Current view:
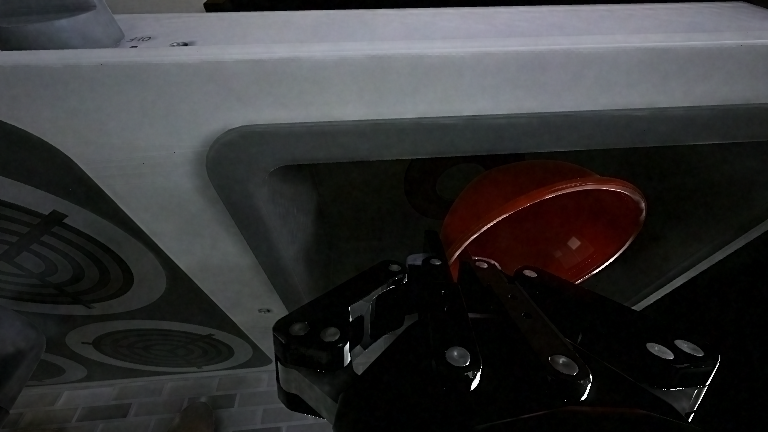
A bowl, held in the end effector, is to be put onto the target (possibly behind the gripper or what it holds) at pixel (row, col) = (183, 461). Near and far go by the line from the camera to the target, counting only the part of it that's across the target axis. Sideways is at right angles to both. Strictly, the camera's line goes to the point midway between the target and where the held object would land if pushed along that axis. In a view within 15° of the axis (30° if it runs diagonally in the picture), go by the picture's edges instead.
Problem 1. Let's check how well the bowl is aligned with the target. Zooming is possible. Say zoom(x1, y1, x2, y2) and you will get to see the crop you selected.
zoom(350, 90, 580, 320)
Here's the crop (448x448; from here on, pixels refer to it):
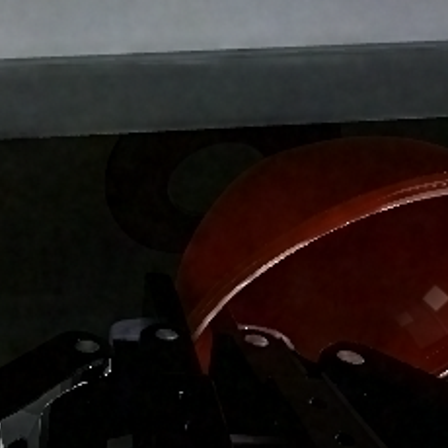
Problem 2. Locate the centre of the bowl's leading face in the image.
(282, 206)
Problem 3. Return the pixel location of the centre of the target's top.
(217, 182)
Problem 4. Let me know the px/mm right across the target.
2.8
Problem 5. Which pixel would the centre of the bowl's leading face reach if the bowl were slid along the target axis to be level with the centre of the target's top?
(263, 167)
